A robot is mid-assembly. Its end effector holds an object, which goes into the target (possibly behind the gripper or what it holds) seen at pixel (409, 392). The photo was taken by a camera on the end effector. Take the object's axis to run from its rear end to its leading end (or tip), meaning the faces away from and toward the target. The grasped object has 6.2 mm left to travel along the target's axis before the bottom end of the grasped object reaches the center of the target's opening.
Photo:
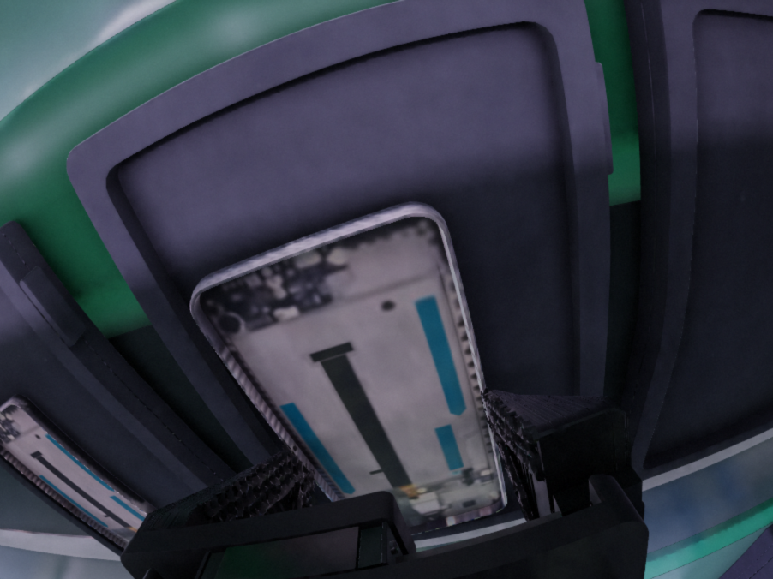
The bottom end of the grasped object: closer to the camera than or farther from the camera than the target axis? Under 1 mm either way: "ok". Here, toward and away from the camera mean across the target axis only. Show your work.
Leading end at (390, 425), target at (409, 392)
Gap along the axis ≈ 6.2 mm
Pushed straight in, it lands at (389, 413)
Its miss has a component of 19.8 px farther from the camera
Scale that way ≈ 1.78 px/mm
Offset = 19.8 / 1.78 = 11.1 mm
So: farther
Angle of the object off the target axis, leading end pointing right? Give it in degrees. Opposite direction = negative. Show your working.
Leading end at (390, 425)
10 mm back along its center line: (393, 445)
If it were straight, that would be at (391, 445)
The difference has a component of 1.7 px right
At about 2.72 px/mm, that's 1.7 / 2.72 = 0.6 mm
Its rear end leans asin(0.6 / 10) = 3° that way, so its leading end points left
So: -3
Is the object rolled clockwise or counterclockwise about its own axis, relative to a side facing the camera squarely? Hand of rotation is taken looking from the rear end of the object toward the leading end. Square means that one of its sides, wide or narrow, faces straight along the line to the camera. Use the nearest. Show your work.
Across its leading end, its midline runs from (300, 448) to (485, 397)
Square to the camera, that would run from (293, 437) to (486, 410)
So it's rolled about 12° counterclockwise
So: counterclockwise
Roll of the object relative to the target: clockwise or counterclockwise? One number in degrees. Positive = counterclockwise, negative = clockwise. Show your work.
Across its leading end, its midline runs from (300, 448) to (485, 397)
Matched to the target, that would run from (299, 447) to (486, 399)
So it's rolled about 2° counterclockwise
So: +2
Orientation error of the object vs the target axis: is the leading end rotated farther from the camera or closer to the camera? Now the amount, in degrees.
closer, 1°
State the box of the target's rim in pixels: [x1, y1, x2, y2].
[92, 16, 571, 543]
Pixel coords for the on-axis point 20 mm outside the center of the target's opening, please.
(414, 432)
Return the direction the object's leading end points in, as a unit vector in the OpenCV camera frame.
[-0.08, -0.60, 0.80]
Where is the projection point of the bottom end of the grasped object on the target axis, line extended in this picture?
(410, 403)
